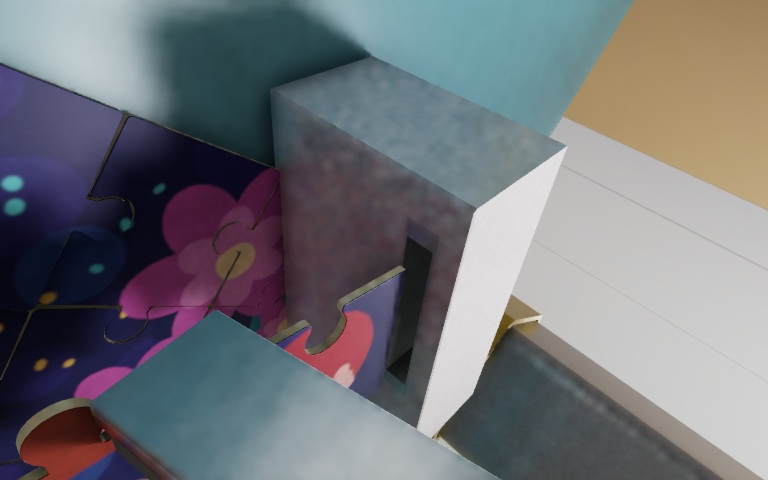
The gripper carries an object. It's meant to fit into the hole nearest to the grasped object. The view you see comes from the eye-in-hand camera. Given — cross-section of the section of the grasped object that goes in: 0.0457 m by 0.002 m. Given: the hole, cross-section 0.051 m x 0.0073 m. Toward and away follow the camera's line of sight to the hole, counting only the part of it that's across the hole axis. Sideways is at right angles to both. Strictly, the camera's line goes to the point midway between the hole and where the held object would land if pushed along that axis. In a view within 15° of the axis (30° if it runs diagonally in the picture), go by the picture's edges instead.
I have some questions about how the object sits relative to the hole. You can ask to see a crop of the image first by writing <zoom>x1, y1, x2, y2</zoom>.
<zoom>210, 160, 490, 440</zoom>
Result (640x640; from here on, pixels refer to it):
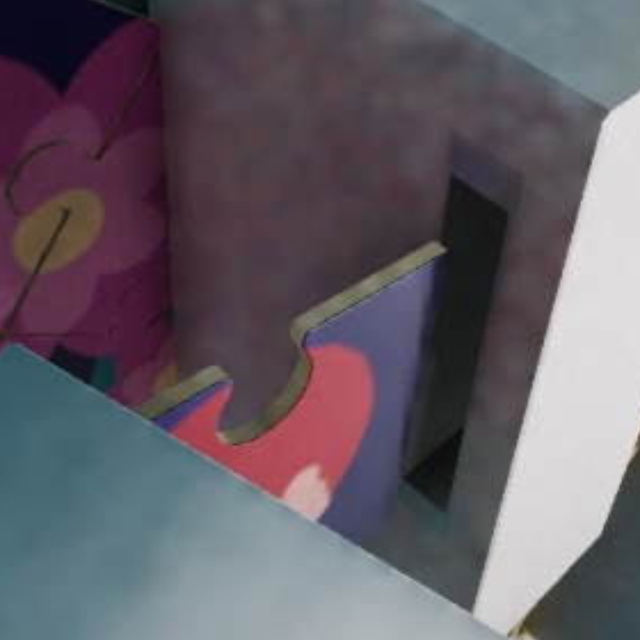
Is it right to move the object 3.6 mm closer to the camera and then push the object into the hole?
Not yet. Tilt the object's rear end 4.7 degrees down in the image, pivoting on its leading end. Then make that move, and push it straight in.
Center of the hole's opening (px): (448, 365)
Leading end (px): (412, 394)
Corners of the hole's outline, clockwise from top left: (450, 173), (509, 212), (446, 515), (402, 478)
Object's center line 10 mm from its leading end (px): (343, 439)
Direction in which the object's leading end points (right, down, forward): [0.73, -0.37, 0.58]
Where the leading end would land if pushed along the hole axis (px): (434, 376)
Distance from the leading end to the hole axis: 3.6 mm
